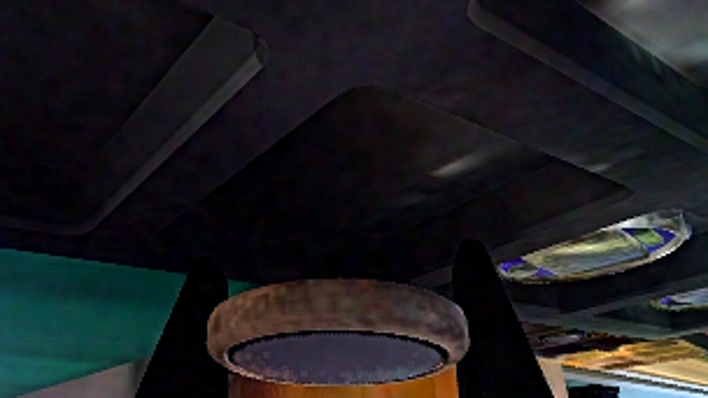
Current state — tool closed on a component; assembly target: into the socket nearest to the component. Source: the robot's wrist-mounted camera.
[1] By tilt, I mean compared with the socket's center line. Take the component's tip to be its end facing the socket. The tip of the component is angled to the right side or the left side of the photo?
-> It is angled to the right side.

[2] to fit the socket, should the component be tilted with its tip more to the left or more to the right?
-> left

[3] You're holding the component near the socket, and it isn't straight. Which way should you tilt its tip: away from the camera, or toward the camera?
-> toward

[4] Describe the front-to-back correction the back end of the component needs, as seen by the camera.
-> Leaning away from the camera

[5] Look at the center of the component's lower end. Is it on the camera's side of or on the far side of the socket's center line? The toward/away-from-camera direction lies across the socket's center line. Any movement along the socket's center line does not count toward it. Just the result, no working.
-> far side

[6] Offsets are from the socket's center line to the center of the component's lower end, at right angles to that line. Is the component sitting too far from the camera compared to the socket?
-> Yes

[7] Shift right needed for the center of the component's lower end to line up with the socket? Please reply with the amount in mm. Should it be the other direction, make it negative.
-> 10.0

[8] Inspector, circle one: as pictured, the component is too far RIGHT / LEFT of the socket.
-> Left
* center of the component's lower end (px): [335, 316]
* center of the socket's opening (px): [381, 221]
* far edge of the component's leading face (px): [342, 348]
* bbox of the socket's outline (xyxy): [141, 79, 640, 286]
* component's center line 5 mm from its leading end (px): [335, 343]
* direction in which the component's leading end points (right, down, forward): [0.02, -0.92, 0.40]
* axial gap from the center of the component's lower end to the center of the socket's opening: 15.9 mm
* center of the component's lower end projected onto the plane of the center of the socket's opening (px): [327, 234]
